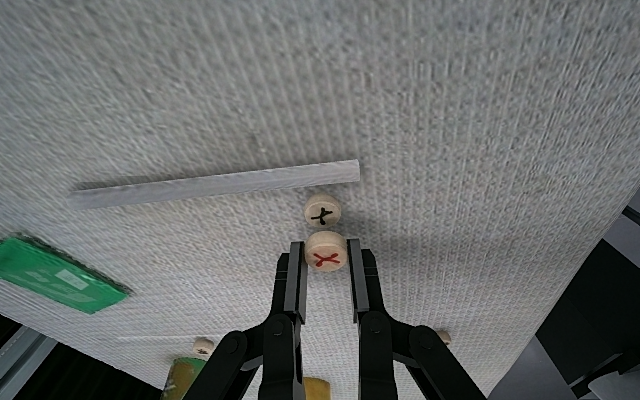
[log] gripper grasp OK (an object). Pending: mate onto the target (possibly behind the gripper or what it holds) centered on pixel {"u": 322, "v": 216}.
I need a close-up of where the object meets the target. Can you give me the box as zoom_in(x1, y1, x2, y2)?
zoom_in(260, 170, 370, 280)
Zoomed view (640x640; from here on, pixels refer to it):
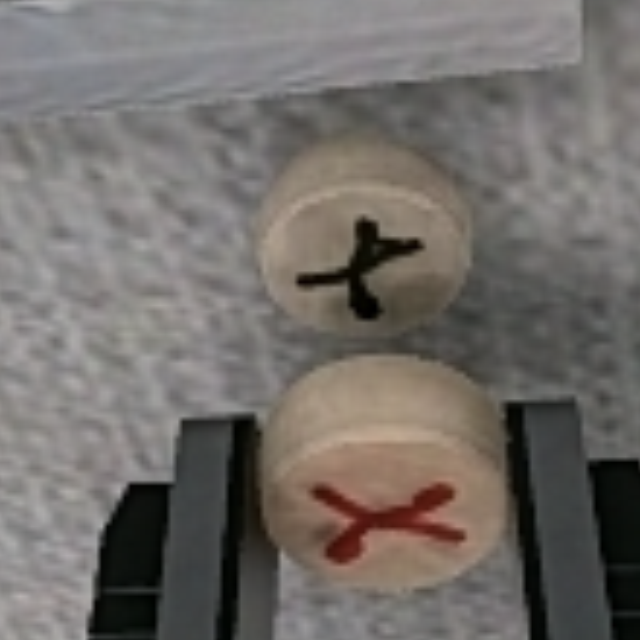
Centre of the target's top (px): [364, 270]
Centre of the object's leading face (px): [385, 430]
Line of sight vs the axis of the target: 42.1°
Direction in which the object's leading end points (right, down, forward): [0.02, -0.61, 0.79]
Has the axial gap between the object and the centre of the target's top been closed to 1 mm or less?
No
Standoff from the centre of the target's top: 23.9 mm
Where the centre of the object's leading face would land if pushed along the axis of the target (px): [382, 270]
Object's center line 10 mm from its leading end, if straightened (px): [386, 511]
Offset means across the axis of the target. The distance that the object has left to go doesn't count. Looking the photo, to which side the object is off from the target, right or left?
Right
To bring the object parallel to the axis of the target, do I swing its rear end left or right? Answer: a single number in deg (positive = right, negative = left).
0.3
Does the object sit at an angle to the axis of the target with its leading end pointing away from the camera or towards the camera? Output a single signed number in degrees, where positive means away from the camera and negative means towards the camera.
0.5
